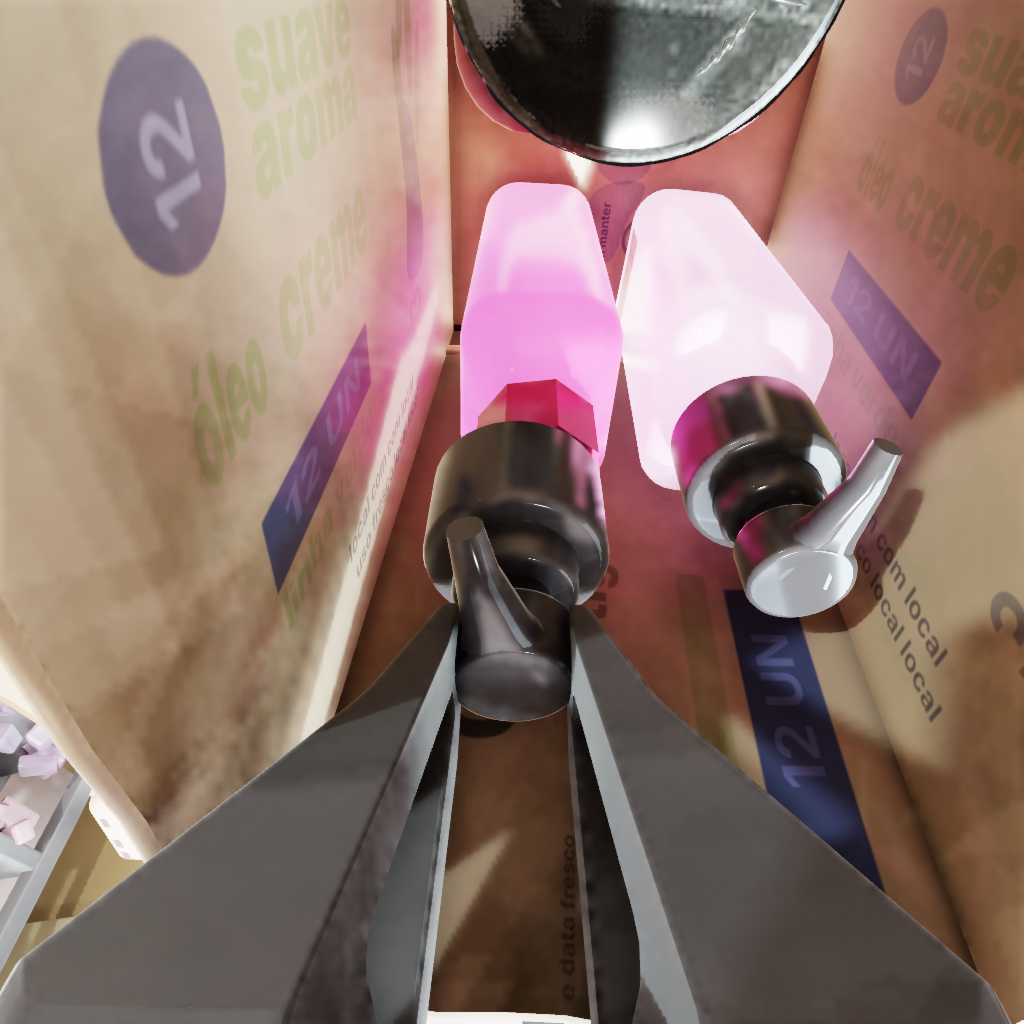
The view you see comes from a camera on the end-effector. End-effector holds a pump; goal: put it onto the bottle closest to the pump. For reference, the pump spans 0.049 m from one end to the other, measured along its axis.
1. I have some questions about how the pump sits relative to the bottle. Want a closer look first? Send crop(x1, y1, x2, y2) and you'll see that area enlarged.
crop(320, 350, 750, 780)
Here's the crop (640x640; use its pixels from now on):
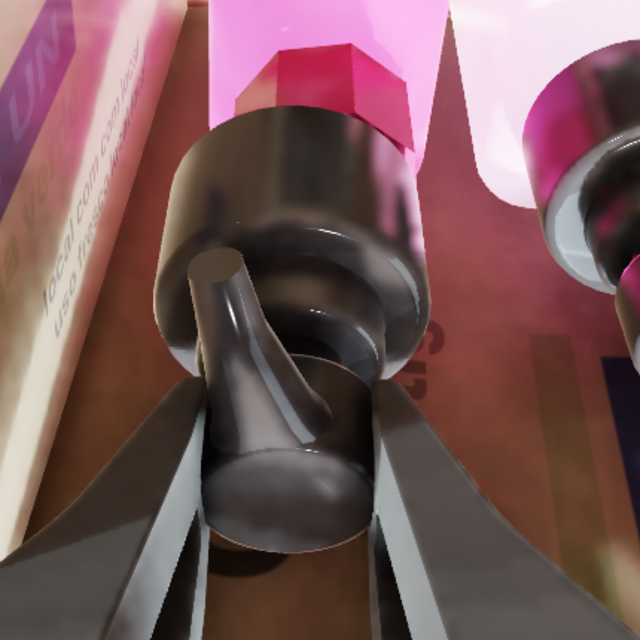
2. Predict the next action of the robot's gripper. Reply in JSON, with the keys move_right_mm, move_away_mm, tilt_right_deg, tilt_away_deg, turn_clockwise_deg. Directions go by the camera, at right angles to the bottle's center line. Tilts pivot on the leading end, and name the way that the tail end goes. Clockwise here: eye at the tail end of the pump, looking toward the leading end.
{"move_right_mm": 4.4, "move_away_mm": 3.7, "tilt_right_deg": 0, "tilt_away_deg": 0, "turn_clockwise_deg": 0}
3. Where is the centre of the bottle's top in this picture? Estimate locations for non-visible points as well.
[324, 191]
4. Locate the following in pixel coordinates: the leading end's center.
[293, 209]
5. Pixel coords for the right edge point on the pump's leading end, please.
[418, 209]
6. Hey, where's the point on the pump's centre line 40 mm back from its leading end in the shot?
[288, 435]
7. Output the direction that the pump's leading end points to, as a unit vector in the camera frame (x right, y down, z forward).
[0.02, -0.66, 0.75]
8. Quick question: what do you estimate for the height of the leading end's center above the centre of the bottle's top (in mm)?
9 mm
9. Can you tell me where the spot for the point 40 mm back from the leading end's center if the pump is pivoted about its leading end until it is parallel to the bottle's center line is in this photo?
[287, 434]
